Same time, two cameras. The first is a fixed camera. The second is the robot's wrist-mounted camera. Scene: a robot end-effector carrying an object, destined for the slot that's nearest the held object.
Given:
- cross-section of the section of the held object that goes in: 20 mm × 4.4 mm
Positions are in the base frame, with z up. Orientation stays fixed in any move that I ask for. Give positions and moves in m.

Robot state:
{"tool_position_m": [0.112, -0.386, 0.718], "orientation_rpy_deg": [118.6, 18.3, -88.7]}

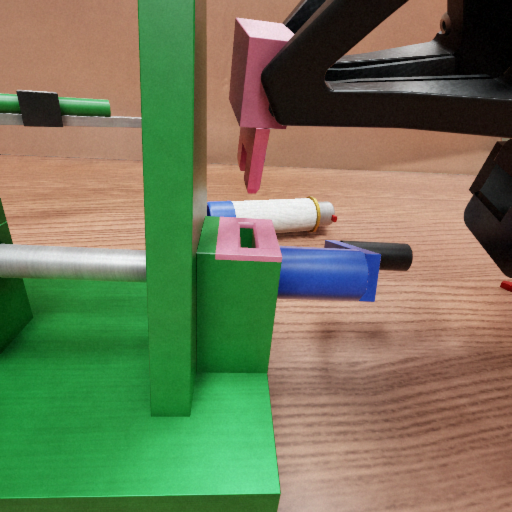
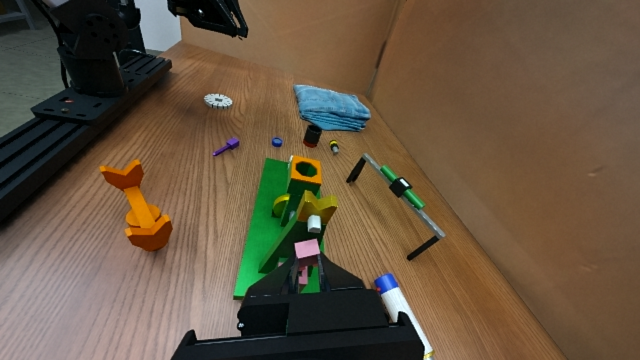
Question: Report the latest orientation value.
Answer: [118.6, 18.3, -88.7]
